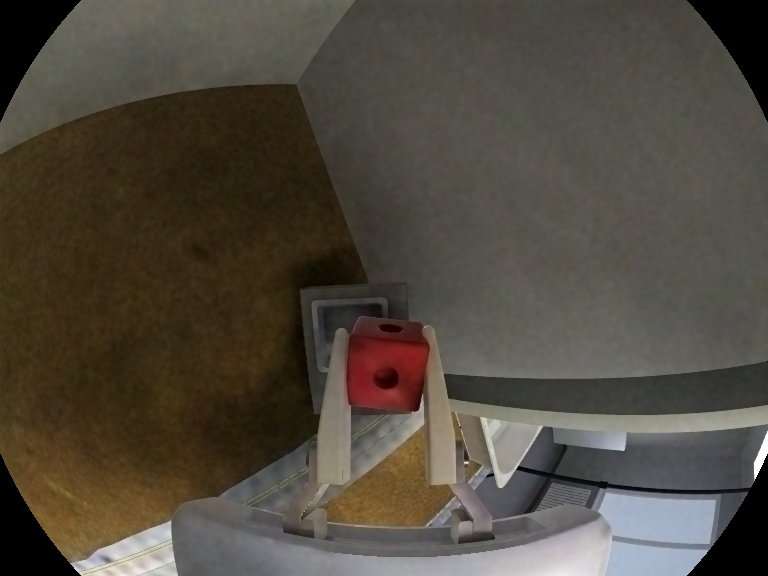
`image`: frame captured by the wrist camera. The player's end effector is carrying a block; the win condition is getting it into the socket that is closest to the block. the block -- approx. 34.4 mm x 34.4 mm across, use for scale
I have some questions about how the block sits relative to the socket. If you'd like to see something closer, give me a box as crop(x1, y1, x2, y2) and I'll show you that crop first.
crop(220, 210, 470, 460)
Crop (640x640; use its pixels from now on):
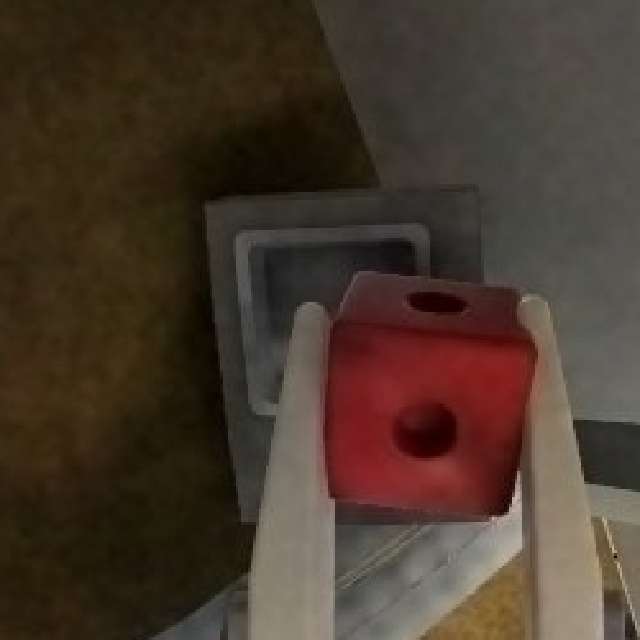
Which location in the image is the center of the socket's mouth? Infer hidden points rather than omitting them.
(335, 324)
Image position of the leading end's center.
(429, 354)
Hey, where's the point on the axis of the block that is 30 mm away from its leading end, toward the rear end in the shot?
(424, 419)
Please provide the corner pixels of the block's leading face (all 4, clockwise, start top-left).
(355, 268), (521, 286), (498, 433), (344, 416)
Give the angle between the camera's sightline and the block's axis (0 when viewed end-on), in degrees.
22 degrees
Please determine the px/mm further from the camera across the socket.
4.1
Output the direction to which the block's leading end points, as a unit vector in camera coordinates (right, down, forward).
[0.04, -0.17, 0.98]
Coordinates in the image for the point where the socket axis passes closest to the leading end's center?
(324, 341)
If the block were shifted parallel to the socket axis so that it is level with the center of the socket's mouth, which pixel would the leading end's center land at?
(431, 336)
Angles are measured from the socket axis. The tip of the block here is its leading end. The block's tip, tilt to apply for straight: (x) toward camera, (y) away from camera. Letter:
y
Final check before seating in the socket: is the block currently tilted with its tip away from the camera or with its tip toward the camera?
It is tilted with its tip 5° toward the camera.
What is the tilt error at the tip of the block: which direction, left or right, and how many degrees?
Left, 2°
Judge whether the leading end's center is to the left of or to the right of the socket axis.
right
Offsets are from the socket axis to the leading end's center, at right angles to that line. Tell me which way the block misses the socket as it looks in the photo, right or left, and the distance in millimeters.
Right, 22 millimeters
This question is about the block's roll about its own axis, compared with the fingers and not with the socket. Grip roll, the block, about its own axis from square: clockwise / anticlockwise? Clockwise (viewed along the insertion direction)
clockwise
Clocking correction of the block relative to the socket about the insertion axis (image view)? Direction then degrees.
CCW 9 deg
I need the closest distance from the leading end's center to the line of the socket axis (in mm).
22 mm
